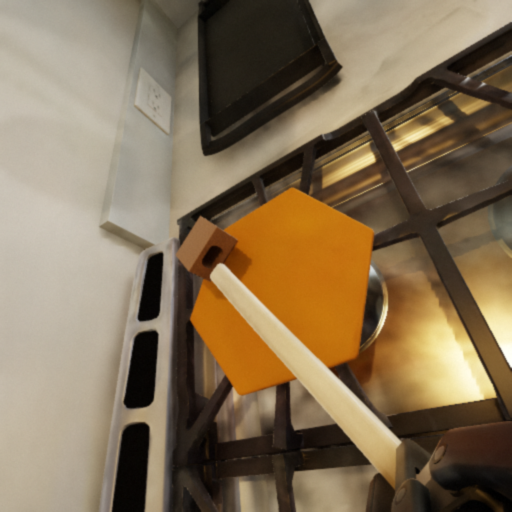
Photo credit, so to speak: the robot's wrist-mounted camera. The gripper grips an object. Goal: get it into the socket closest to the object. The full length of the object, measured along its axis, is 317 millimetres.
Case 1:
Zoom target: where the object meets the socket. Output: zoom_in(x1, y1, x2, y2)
zoom_in(170, 210, 270, 310)
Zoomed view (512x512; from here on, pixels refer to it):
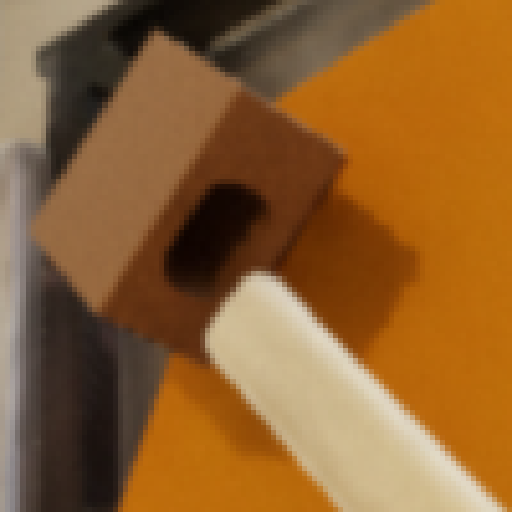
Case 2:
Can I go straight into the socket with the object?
Not yet. Swing the object's back end 7° left and 11° up in the image, pivoting on its leading end. Shift the object 4.7 mm right and 3.3 mm up in the image. Then push it straight in.
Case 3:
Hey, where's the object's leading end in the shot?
(235, 308)
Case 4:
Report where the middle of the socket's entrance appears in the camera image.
(218, 241)
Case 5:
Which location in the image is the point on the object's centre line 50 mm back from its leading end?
(415, 499)
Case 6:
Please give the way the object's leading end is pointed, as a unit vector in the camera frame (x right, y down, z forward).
[-0.55, -0.46, 0.69]
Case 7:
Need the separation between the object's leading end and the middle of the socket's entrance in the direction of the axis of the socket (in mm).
19.9 mm
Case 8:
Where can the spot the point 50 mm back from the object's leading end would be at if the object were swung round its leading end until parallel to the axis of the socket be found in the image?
(378, 448)
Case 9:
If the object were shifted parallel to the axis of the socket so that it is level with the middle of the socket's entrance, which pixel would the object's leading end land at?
(192, 265)
